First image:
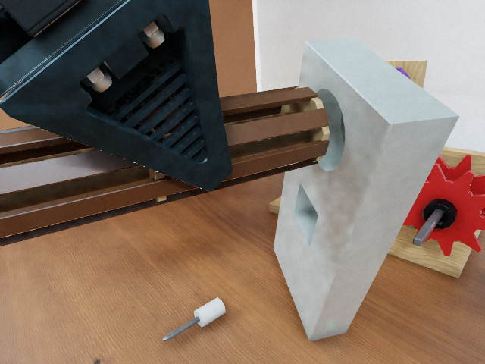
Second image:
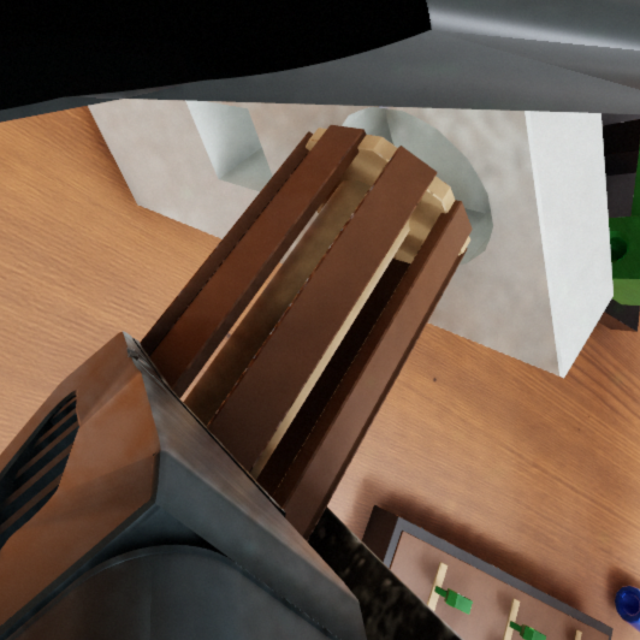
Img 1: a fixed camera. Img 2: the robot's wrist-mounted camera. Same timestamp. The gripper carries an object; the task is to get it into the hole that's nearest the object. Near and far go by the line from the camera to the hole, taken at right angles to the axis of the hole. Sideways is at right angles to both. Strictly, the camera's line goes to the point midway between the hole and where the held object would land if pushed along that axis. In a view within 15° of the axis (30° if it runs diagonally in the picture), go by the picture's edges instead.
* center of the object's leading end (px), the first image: [304, 126]
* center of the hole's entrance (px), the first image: [324, 130]
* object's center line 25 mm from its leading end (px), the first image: [265, 134]
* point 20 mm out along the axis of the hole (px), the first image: [289, 134]
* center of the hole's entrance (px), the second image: [407, 189]
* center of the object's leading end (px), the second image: [381, 196]
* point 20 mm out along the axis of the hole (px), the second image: [355, 240]
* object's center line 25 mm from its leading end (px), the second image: [321, 285]
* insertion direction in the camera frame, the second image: [0.64, -0.52, 0.56]
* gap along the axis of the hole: 10 mm
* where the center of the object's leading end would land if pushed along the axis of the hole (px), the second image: [405, 172]
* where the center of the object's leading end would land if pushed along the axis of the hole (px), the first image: [320, 124]

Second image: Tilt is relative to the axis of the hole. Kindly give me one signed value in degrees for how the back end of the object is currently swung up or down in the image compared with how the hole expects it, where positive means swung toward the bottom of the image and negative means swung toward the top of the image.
+11°

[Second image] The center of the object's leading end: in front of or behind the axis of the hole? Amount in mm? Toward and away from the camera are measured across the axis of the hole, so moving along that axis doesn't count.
4 mm in front

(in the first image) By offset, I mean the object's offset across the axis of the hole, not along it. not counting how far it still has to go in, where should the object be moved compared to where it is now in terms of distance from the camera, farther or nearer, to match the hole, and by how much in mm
nearer, 4 mm

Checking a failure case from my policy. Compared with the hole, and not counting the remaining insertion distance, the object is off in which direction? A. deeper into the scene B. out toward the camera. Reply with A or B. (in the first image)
A

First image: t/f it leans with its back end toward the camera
true
